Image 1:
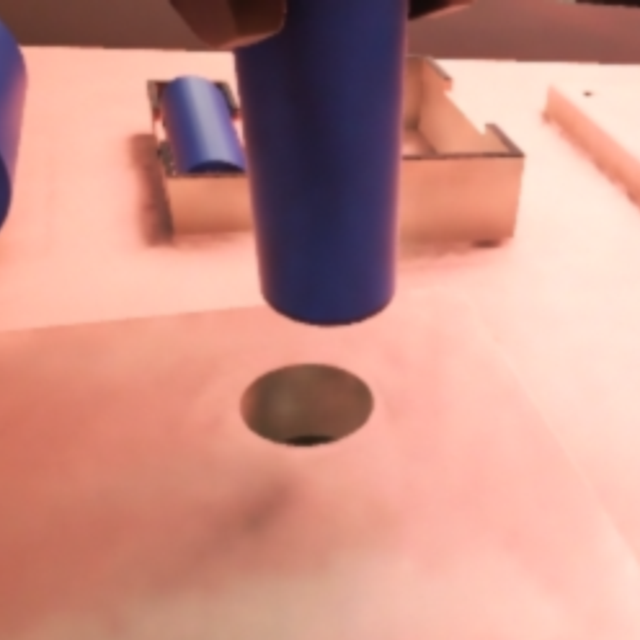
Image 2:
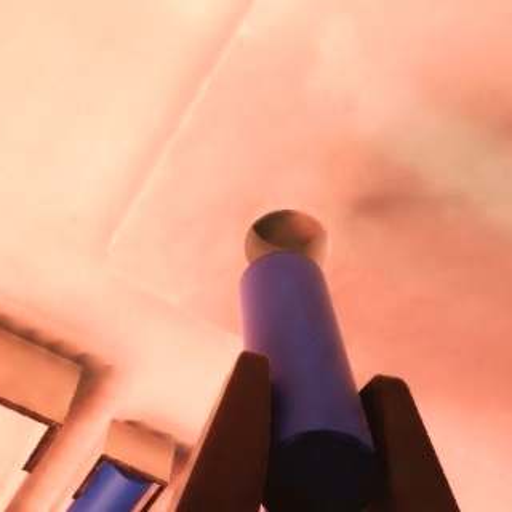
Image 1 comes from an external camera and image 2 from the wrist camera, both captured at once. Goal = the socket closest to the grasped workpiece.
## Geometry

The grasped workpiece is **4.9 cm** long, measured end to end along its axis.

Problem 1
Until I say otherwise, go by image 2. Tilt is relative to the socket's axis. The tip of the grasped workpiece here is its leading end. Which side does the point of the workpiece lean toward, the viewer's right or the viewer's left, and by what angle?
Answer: The viewer's left, 6°

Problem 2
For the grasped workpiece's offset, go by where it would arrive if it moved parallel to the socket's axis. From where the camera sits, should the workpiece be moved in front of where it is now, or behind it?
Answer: behind

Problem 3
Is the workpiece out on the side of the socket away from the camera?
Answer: No

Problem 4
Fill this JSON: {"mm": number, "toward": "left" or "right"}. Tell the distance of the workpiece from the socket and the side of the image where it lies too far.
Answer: {"mm": 0.8, "toward": "left"}

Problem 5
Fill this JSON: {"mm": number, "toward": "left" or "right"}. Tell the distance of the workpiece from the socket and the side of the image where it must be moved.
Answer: {"mm": 0.8, "toward": "right"}

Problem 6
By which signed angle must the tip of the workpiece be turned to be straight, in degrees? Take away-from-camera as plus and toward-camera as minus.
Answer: -5°

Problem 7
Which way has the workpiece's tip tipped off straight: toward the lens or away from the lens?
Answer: Away from the lens, by 5°.

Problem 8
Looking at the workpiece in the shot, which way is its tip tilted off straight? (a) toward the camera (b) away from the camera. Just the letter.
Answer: b
